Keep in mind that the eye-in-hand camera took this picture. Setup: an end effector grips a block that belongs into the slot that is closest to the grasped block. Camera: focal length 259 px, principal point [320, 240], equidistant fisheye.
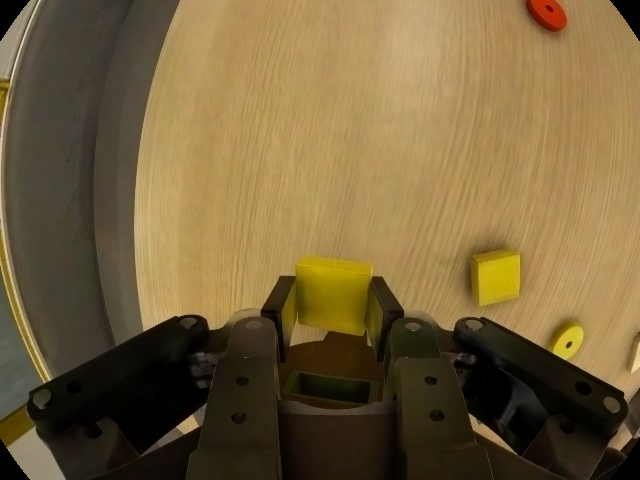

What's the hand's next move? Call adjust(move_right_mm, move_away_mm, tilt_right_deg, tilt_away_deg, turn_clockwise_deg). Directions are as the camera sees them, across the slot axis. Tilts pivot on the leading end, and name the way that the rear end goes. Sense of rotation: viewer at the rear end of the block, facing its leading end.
adjust(0.0, -19.9, -1, 7, -4)

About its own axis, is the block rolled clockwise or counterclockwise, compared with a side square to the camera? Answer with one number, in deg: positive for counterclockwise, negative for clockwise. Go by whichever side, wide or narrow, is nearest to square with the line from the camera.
-15

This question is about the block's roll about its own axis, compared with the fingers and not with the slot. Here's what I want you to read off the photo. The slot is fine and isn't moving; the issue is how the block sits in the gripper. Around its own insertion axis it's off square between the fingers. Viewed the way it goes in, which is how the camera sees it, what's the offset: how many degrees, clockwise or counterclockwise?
16 degrees clockwise
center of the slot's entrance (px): [331, 388]
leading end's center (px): [332, 324]
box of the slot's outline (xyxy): [289, 372, 371, 404]
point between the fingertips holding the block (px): [331, 294]
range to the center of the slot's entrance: 12.4 cm
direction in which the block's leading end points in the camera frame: [0.00, 0.94, 0.33]
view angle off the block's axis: 52°
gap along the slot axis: 23 mm
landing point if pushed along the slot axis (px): [332, 361]
